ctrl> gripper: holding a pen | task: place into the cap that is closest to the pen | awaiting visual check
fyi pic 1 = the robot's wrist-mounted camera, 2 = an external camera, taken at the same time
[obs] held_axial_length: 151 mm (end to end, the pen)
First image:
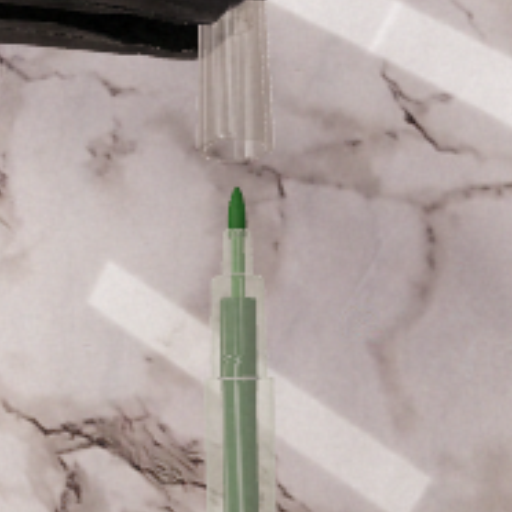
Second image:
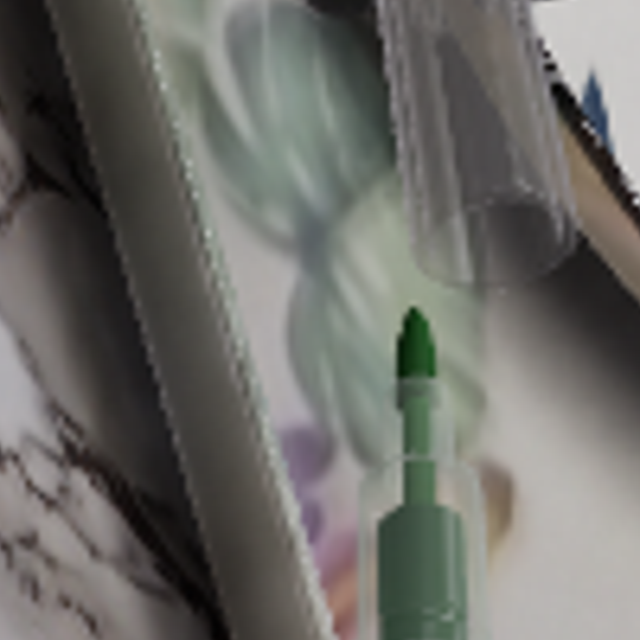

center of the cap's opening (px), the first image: (236, 149)
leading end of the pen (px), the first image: (236, 186)
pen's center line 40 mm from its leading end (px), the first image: (240, 471)
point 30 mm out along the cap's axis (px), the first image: (244, 367)
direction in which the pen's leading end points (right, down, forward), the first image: [-0.02, -1.00, 0.00]
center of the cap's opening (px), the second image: (496, 242)
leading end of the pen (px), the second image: (414, 308)
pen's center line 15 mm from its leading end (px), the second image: (420, 511)
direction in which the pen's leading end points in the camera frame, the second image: [-0.14, -0.75, 0.65]
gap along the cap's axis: 4 mm
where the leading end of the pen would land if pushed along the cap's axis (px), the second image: (407, 261)
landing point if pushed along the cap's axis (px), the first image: (235, 162)

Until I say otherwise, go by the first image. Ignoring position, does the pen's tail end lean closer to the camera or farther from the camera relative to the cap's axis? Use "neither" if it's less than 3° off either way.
farther

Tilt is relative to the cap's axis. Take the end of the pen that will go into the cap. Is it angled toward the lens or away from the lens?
Toward the lens

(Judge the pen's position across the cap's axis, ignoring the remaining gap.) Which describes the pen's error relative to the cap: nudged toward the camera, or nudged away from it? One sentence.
It's nudged away from the camera.

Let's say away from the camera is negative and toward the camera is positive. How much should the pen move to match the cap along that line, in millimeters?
+6 mm

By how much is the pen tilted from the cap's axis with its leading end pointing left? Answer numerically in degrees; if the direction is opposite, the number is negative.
-2

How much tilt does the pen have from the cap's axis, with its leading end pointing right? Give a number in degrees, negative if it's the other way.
2
